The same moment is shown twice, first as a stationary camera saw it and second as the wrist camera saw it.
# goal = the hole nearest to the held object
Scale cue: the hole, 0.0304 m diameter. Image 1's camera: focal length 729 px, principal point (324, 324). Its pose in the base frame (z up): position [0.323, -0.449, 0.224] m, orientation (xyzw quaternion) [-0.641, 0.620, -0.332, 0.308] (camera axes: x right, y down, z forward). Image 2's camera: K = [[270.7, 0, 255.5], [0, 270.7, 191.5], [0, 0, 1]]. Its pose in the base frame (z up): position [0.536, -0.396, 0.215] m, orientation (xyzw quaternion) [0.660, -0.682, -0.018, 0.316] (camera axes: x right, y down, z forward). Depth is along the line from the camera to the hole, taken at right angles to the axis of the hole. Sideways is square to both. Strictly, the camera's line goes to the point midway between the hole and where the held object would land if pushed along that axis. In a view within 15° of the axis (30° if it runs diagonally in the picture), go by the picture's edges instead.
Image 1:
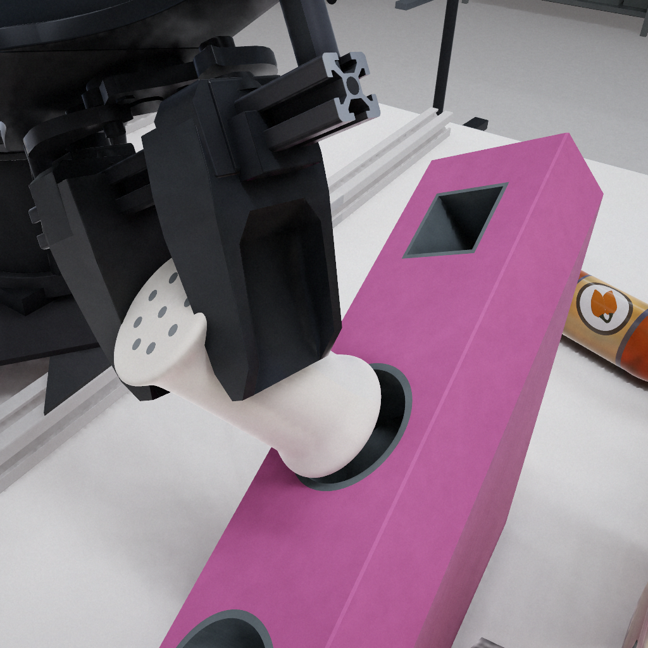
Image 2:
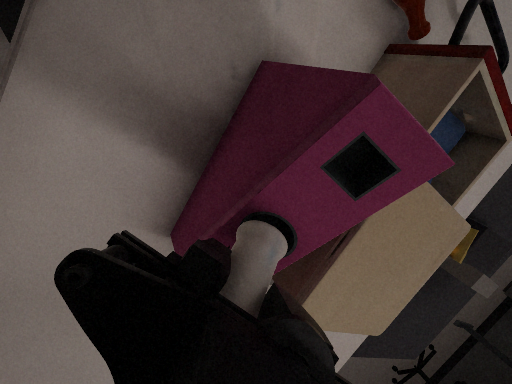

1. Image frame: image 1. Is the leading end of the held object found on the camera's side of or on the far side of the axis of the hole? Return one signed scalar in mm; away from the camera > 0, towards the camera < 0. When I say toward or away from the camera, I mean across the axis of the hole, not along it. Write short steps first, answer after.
Image 1: leading end at (330, 416), hole at (349, 424)
Image 2: leading end at (262, 239), hole at (267, 236)
Let g be the gap along the axis, d the offset away from image 1's camera, and s the offset downward in image 1
s ≈ 1.6 mm
In image 1 it looks 4.2 mm out along the axis: 0.78 g + 0.63 d = 4.2
In image 2 it looks 2.8 mm out along the axis: 0.67 g - 0.55 d + 0.5 s = 2.8
Solving: g = 4.2 mm, d = 1.5 mm
Answer: 1.5

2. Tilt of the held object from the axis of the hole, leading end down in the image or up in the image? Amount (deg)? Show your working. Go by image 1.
Leading end at (330, 416)
30 mm back along its center line: (236, 357)
If it were straight, that would be at (244, 339)
The difference has a component of 19.3 px down in the image
At about 4.9 px/mm, that's 19.3 / 4.9 = 3.9 mm
Its back end leans asin(3.9 / 30) = 7° that way, so its leading end points up in the image
Answer: 7° up

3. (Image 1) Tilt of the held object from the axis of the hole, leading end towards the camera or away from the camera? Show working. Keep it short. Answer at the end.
If it were straight, the held object would be seen about 52° from end-on
It's seen about 49° from end-on
Its back end leans 52 - 49 = 3° towards the camera, so its leading end points away from the camera
Answer: Away
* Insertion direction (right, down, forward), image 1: [0.60, 0.60, 0.53]
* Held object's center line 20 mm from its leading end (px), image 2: (248, 268)
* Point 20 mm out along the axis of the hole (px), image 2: (258, 261)
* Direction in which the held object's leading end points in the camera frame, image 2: [0.35, -0.58, 0.74]
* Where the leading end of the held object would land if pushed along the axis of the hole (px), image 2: (263, 235)
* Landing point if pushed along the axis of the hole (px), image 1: (341, 426)

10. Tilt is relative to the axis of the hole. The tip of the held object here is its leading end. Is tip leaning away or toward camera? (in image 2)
toward

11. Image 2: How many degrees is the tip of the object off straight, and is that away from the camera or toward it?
8°, toward the camera
